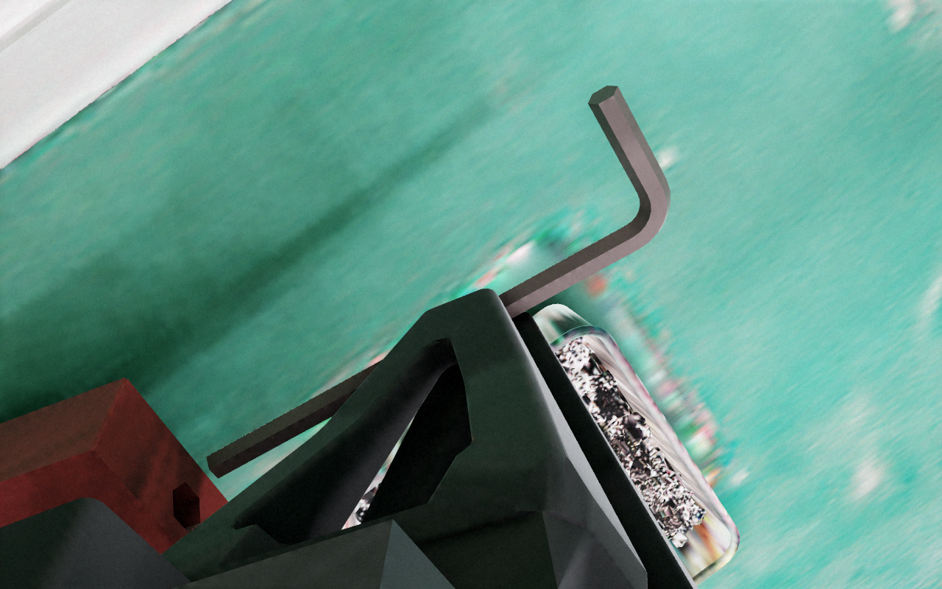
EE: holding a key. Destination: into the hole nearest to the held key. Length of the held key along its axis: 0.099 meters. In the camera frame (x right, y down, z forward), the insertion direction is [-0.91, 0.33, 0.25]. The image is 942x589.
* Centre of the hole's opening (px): (186, 507)
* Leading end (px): (215, 466)
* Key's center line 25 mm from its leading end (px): (324, 405)
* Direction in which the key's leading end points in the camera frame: [-0.86, 0.48, 0.18]
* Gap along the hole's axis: 7 mm
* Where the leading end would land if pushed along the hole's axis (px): (183, 476)

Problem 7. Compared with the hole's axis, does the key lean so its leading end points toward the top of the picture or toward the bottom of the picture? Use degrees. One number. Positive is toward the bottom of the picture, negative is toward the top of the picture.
10

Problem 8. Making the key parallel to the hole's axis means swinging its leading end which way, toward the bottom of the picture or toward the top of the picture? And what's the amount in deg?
10° up

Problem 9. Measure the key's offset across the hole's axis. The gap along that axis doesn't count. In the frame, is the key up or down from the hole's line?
It's up from the line in the frame.

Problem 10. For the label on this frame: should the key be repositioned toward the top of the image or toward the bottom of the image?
Bottom

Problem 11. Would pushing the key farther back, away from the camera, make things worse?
Yes

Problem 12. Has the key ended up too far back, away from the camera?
Yes

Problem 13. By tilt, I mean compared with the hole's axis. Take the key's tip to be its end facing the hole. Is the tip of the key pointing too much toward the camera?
Yes

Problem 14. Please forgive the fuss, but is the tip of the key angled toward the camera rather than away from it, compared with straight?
Yes
